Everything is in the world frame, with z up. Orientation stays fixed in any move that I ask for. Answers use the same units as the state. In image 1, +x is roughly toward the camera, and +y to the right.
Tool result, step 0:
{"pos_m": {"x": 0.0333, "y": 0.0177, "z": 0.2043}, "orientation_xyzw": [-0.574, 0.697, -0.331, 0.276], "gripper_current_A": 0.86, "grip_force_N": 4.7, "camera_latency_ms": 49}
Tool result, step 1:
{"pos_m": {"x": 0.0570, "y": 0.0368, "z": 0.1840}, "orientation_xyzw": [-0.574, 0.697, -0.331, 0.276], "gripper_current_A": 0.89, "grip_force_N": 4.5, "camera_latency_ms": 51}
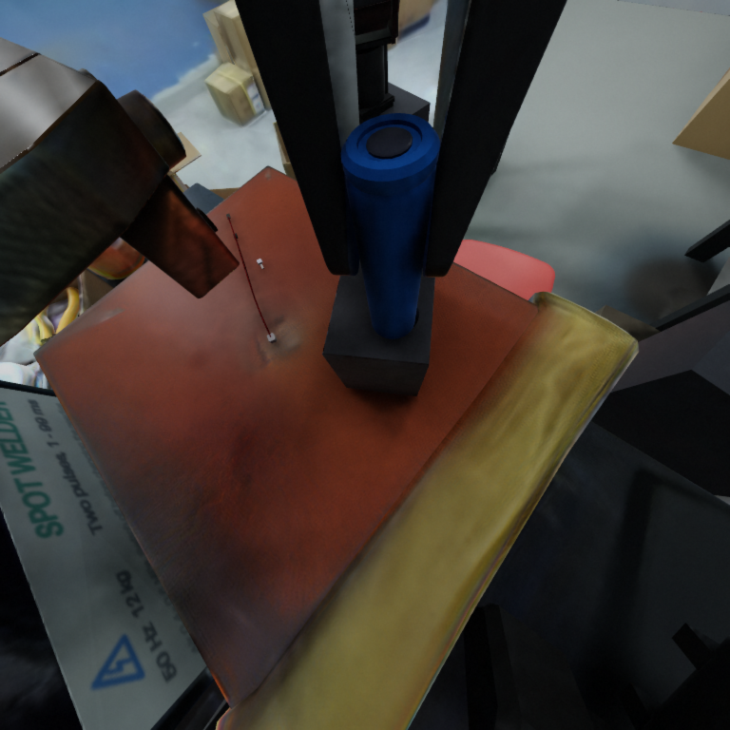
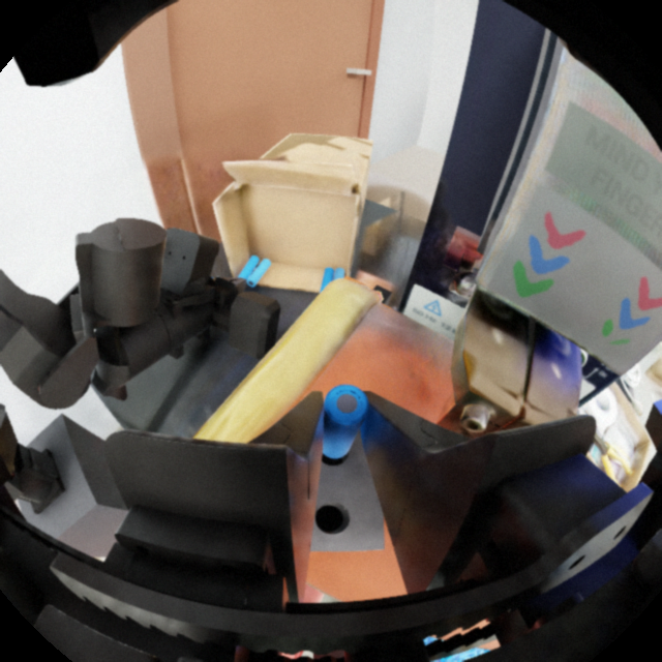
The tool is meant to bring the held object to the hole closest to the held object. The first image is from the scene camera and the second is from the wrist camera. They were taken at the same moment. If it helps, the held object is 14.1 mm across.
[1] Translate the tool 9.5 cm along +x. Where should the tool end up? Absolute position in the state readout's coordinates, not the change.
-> {"x": 0.1520, "y": 0.0368, "z": 0.1840}
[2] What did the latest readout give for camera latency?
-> 51 ms
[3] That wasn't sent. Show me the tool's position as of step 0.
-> {"x": 0.0333, "y": 0.0177, "z": 0.2043}
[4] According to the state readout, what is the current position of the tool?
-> {"x": 0.0570, "y": 0.0368, "z": 0.1840}
